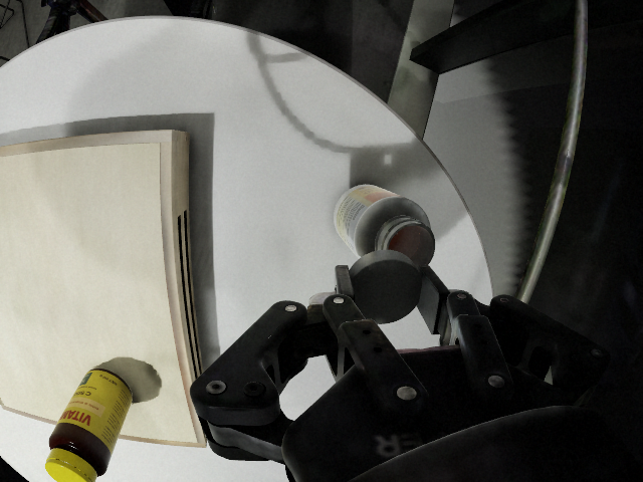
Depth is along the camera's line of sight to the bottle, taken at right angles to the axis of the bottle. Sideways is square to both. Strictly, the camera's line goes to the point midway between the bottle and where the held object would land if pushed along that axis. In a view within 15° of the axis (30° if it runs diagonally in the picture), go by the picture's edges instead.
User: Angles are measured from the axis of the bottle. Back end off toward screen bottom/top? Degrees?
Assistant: Toward screen bottom, 11°
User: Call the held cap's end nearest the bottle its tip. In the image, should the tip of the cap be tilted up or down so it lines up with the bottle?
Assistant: down
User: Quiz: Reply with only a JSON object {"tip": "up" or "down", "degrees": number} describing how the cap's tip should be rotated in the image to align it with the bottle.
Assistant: {"tip": "down", "degrees": 11}
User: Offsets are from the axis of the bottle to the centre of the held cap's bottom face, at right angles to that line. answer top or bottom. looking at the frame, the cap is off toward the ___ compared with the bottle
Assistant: bottom
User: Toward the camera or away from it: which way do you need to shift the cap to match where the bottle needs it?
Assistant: Away
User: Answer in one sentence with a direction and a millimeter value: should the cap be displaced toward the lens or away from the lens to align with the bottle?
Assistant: It should be displaced 14 mm away from the lens.
